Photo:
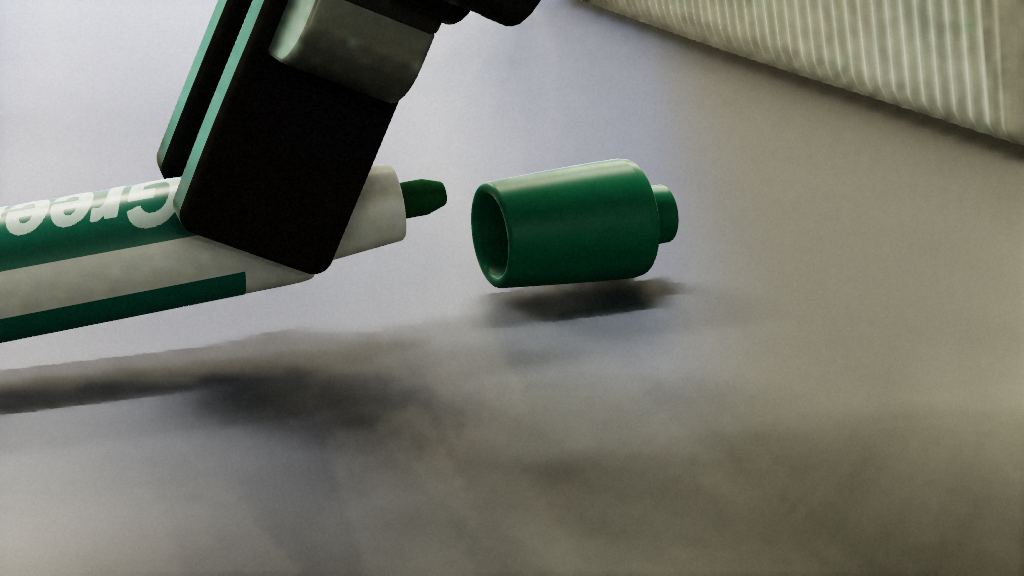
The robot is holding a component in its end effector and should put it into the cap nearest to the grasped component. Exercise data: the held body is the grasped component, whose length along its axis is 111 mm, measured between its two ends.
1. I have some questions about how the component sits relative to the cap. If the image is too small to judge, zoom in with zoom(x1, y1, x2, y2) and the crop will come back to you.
zoom(260, 0, 600, 340)
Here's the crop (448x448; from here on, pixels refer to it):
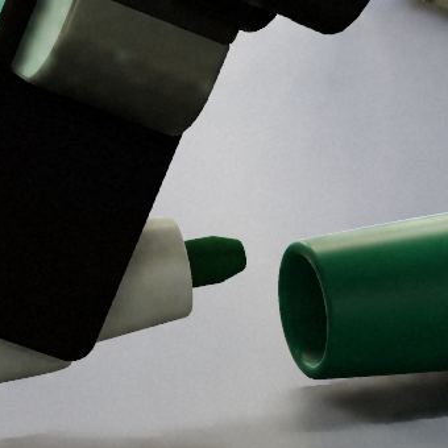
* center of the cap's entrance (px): (304, 310)
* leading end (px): (243, 254)
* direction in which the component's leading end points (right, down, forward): [0.95, -0.19, 0.23]
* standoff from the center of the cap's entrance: 8.4 mm
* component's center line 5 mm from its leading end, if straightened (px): (200, 260)
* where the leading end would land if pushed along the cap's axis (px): (315, 244)

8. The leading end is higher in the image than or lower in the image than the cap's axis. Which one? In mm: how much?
higher, 7.0 mm

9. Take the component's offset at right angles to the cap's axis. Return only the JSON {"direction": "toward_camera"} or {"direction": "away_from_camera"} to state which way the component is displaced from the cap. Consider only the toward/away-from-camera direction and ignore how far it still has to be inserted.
{"direction": "toward_camera"}

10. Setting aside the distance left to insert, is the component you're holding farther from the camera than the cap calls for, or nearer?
Nearer

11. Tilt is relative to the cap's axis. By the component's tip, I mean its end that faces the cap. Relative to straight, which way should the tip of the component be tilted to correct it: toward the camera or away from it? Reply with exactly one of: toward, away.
away

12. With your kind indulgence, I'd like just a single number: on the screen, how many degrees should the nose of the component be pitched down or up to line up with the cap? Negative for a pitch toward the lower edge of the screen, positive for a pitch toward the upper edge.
-2°

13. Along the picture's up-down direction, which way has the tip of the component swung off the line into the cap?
Upward
